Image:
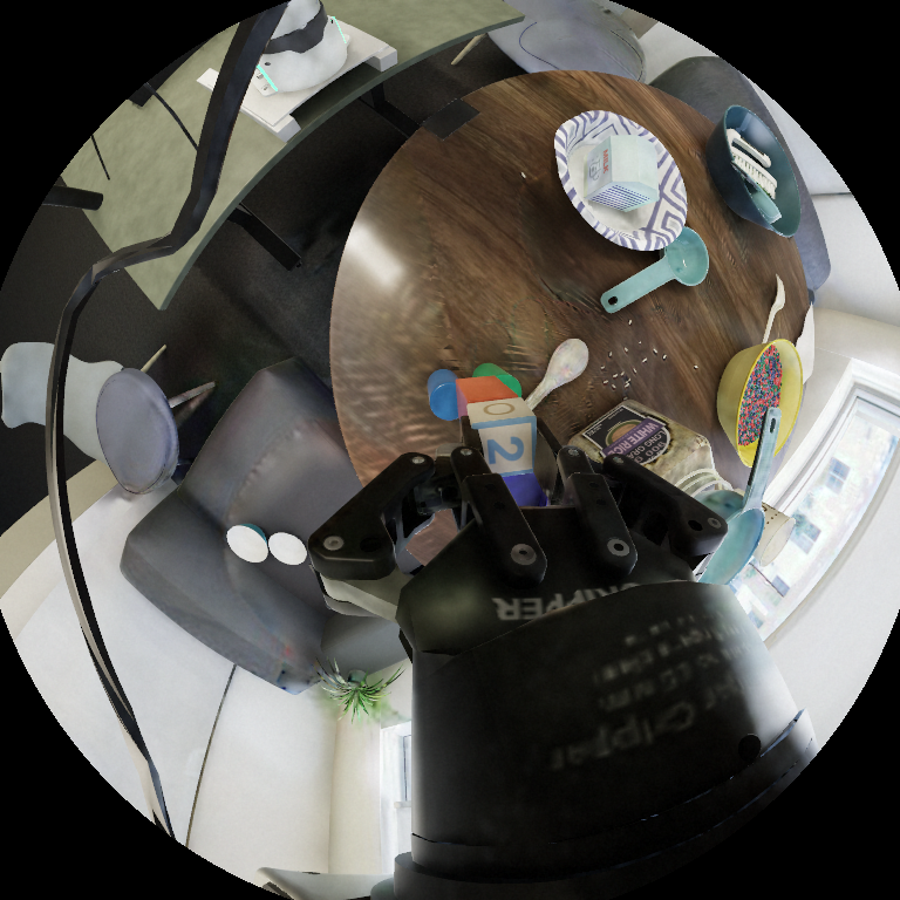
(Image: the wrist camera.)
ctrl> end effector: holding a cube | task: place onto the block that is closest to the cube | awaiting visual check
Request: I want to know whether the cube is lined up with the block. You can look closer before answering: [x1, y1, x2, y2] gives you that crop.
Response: [450, 370, 570, 490]
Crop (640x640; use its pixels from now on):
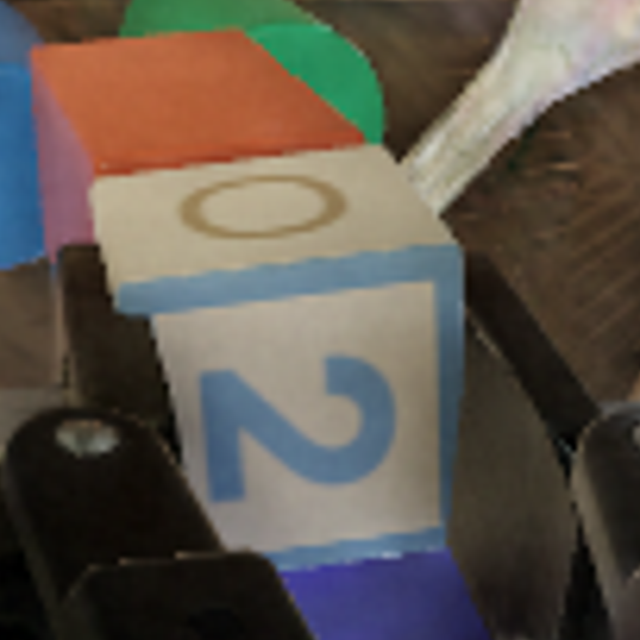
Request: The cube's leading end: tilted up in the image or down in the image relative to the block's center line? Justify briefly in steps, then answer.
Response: Leading end at (250, 297)
30 mm back along its center line: (301, 422)
If it were straight, that would be at (327, 410)
The difference has a component of 11.3 px down in the image
At about 10.45 px/mm, that's 11.3 / 10.45 = 1.1 mm
Its tail end leans asin(1.1 / 30) = 2° that way, so its leading end points up in the image
Final answer: Up
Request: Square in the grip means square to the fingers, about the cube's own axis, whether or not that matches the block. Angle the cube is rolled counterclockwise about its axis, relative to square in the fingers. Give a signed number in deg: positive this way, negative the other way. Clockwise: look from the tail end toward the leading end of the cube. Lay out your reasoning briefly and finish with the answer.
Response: Across its leading end, its midline runs from (104, 316) to (393, 279)
Square in the fingers, that would run from (104, 294) to (392, 300)
So it's rolled about 9° counterclockwise
Final answer: 9
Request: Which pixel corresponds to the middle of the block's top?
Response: (239, 278)
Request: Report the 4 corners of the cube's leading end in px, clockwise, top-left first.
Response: (87, 176), (386, 140), (399, 410), (120, 447)
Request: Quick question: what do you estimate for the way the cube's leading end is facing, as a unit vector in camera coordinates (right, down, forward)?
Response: [-0.02, -0.43, 0.90]
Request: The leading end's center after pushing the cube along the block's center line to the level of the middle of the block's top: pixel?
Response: (239, 280)
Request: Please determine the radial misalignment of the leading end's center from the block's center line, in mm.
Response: 0.3 mm
